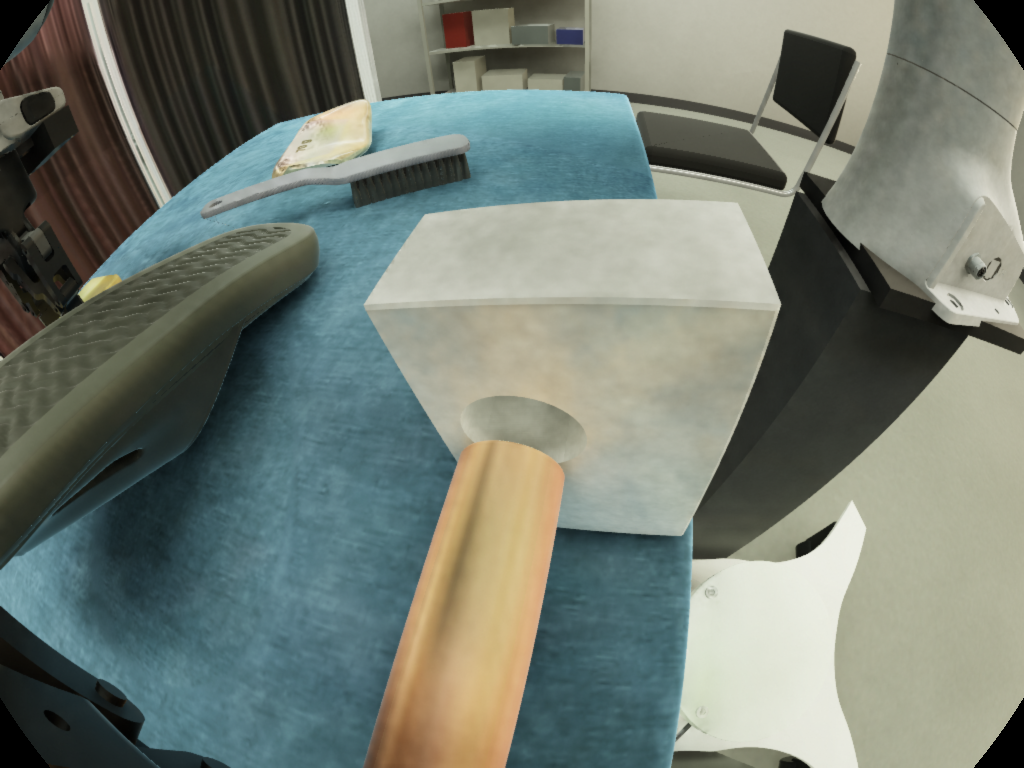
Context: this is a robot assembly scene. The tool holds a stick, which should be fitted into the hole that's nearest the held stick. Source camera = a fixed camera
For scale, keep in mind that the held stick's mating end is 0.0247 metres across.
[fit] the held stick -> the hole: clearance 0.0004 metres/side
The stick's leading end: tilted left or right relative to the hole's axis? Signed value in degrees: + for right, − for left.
1

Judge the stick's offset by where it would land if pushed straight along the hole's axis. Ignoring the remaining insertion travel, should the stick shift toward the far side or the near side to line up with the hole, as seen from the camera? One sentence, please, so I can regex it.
It should shift toward the near side.

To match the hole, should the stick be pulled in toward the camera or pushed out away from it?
Pulled in

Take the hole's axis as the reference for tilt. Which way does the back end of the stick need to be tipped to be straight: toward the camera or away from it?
The back end needs to be tipped away from the camera.
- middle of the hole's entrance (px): x=522, y=434
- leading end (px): x=512, y=467
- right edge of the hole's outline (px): x=585, y=447
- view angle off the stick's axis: 63°
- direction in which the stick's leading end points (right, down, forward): [0.21, -0.76, 0.61]
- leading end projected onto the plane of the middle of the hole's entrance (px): x=512, y=464
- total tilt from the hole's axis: 2°
